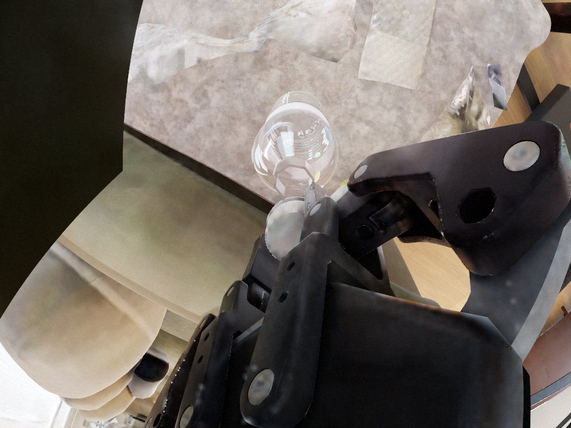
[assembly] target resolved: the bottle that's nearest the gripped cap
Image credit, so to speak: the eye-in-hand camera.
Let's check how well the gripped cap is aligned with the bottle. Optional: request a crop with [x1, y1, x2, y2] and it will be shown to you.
[210, 140, 350, 280]
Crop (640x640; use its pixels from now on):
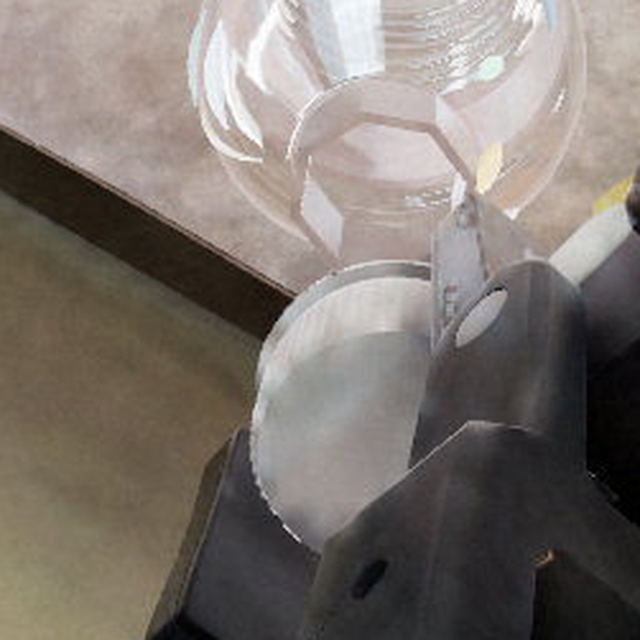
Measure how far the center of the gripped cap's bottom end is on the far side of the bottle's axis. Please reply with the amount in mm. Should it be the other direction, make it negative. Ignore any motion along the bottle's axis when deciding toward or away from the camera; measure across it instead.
8
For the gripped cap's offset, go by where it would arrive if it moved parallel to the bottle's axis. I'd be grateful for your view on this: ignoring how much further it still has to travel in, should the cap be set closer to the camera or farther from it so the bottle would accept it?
closer
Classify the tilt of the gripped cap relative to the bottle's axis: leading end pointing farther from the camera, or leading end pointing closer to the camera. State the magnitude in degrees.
farther, 11.8°
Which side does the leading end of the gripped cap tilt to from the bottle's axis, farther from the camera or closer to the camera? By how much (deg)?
farther, 11.8°
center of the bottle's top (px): (382, 198)
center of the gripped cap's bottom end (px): (396, 392)
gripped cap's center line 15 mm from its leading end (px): (393, 456)
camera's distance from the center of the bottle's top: 15.2 cm
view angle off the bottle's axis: 27.0°
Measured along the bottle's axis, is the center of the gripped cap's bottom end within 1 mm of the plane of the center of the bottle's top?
no
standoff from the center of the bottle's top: 31 mm
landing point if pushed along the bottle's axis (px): (400, 253)
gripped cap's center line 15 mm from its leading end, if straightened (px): (393, 482)
